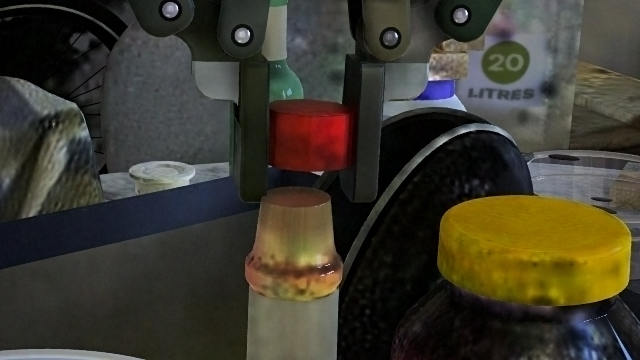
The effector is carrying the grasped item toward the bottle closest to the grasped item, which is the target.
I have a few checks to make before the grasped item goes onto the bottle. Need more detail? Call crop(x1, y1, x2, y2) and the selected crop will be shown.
crop(230, 60, 400, 230)
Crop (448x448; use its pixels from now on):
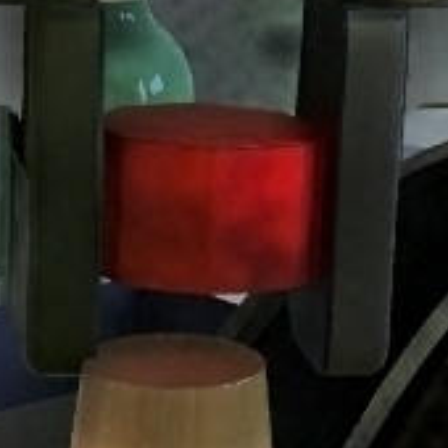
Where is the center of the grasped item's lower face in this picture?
x=200, y=266
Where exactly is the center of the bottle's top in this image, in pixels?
x=174, y=359
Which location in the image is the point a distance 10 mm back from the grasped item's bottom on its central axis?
x=204, y=169
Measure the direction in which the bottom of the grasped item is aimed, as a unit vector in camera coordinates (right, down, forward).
[-0.05, 0.97, 0.24]
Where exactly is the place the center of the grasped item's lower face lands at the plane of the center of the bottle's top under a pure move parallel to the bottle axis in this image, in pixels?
x=199, y=332
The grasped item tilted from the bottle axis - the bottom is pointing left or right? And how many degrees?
Left, 1 degree
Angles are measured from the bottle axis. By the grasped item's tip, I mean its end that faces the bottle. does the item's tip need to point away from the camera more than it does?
yes
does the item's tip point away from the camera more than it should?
no
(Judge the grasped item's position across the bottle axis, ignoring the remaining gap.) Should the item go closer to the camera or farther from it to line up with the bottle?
Closer
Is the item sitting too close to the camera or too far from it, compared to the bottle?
Too far
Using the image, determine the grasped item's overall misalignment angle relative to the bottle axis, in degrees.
3 degrees
